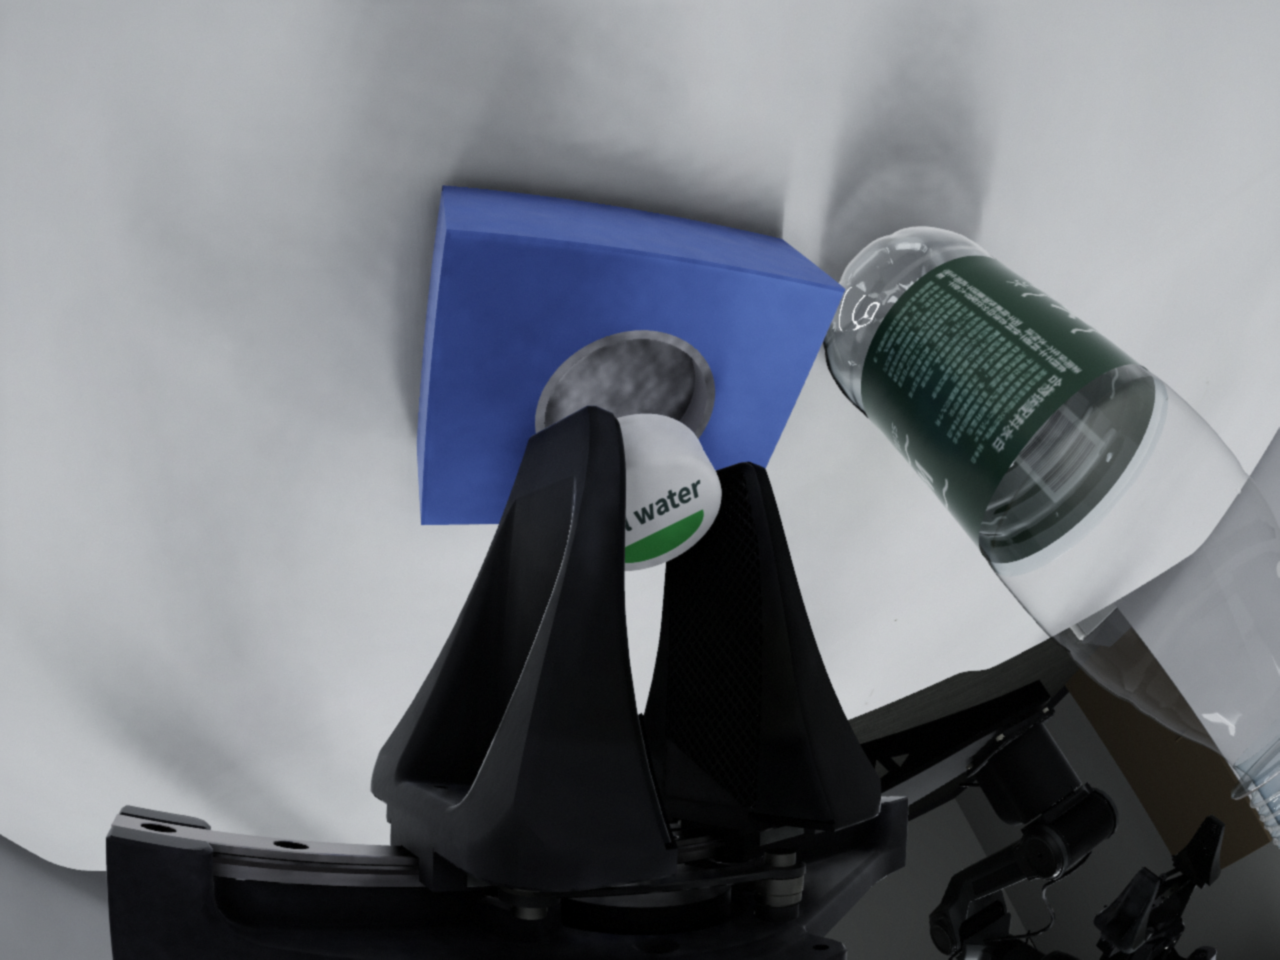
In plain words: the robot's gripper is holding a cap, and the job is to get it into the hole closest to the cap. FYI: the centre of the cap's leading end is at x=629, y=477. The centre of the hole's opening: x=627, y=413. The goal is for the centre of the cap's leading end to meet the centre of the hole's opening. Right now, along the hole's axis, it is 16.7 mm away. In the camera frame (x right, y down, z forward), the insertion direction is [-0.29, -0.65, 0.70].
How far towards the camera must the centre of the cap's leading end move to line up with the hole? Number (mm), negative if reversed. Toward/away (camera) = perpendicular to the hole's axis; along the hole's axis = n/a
1.6
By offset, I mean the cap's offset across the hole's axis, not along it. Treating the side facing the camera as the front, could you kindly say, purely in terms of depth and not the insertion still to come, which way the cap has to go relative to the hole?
Toward the front
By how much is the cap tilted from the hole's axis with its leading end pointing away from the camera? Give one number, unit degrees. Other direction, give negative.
0
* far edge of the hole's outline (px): x=652, y=468
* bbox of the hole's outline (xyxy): [544, 339, 706, 478]
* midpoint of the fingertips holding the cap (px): x=651, y=461
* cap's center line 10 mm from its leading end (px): x=644, y=511
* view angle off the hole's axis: 39°
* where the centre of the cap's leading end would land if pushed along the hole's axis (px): x=608, y=428
